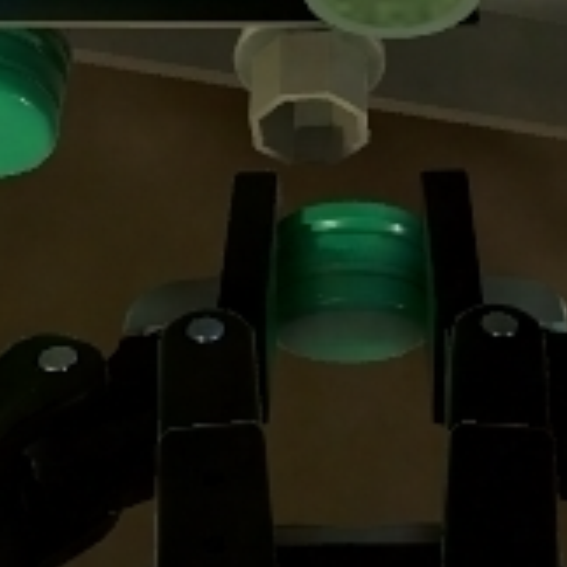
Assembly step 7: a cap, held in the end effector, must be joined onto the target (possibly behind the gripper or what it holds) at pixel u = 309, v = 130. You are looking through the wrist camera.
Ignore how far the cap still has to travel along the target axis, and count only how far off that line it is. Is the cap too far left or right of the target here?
right
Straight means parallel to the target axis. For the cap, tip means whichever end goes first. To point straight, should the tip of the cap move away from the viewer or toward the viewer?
away
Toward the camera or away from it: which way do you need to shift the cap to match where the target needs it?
Toward
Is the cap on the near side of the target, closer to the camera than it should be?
No
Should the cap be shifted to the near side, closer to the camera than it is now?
Yes
